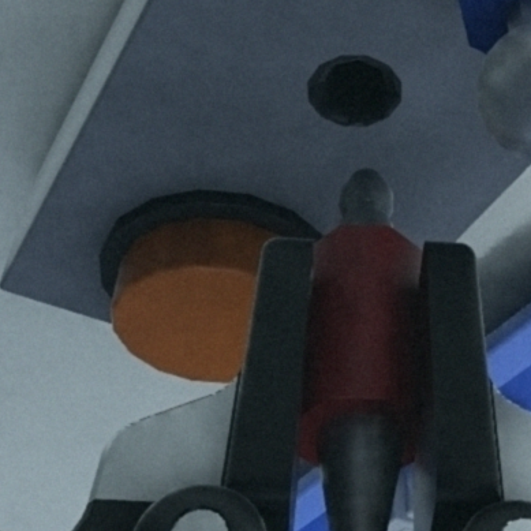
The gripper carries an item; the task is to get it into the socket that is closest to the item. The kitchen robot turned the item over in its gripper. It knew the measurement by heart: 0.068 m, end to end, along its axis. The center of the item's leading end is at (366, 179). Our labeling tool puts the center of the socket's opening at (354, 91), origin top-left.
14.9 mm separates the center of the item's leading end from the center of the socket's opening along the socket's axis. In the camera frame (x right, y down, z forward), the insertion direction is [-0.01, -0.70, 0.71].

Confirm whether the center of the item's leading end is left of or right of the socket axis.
right
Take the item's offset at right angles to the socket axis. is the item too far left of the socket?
no
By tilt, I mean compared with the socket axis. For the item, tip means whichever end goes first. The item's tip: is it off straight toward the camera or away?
Away, by 5°.
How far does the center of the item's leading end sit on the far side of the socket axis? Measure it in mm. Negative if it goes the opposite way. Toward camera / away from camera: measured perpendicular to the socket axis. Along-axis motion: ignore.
5
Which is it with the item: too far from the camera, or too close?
Too far from the camera, 5 mm.
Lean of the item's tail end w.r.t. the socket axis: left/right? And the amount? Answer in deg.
1° left
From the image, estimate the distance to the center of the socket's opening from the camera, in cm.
15.9 cm
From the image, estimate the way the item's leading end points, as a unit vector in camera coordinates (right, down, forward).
[0.00, -0.64, 0.77]
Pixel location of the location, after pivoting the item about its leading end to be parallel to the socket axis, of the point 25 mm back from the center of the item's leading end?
(365, 313)
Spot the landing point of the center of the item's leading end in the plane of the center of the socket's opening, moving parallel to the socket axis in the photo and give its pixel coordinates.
(367, 113)
